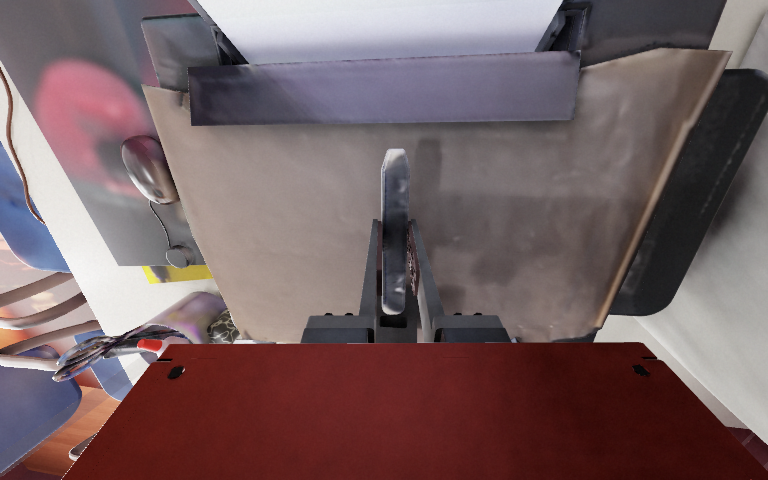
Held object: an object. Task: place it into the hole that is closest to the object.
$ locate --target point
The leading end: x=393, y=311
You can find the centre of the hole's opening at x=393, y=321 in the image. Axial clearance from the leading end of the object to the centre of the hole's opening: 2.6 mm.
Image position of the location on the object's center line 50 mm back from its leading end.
x=394, y=256
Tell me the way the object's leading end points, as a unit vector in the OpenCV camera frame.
[0.00, 0.91, 0.41]
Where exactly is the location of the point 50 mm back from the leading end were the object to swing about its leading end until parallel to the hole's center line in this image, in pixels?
x=392, y=256
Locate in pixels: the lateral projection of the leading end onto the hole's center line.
x=393, y=319
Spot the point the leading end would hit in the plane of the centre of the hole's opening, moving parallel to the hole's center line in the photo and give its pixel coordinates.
x=393, y=314
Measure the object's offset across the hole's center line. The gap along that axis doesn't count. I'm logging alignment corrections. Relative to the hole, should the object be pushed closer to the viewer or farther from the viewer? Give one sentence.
It should be pushed closer to the viewer.
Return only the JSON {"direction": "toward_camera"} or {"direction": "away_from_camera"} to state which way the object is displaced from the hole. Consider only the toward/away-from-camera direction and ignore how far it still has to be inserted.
{"direction": "away_from_camera"}
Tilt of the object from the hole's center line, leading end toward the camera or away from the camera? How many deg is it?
0 degrees
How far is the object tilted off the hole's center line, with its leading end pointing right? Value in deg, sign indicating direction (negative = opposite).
-1
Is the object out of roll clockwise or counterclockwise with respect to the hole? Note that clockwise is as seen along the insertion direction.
Counterclockwise
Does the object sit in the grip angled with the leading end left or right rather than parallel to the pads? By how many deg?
0 degrees
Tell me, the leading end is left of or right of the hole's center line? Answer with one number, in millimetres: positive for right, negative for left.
0
